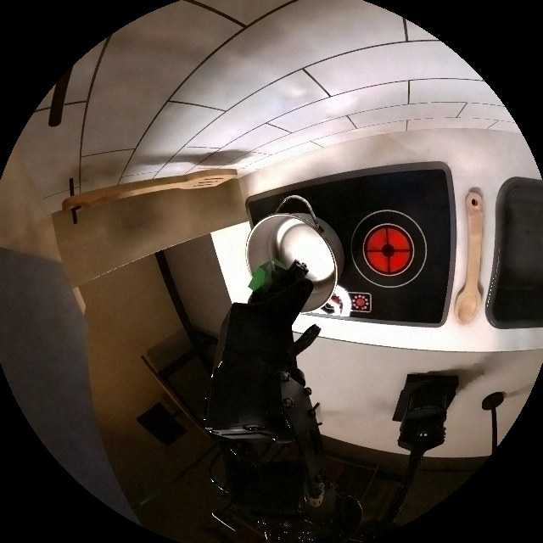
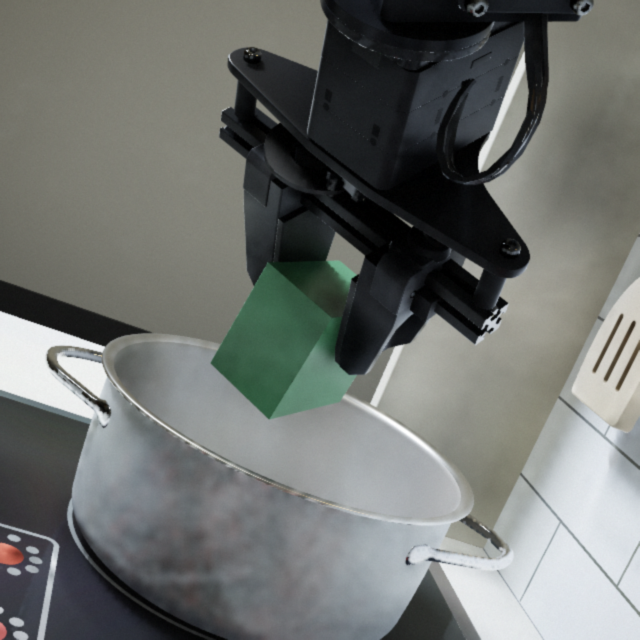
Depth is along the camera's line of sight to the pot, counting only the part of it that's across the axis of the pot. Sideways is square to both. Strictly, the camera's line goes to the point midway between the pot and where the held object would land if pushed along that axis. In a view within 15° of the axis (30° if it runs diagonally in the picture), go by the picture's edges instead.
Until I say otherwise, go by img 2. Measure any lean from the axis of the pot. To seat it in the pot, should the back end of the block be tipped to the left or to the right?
left

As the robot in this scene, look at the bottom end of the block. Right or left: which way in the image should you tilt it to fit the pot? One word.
right

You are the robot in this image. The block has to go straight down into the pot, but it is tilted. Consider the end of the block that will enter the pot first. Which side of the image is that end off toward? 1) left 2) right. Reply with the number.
1

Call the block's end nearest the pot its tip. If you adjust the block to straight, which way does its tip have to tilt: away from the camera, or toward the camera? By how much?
Toward the camera, 11 degrees

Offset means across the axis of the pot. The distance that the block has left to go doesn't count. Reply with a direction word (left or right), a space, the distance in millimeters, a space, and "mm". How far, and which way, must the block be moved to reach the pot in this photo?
right 8.4 mm
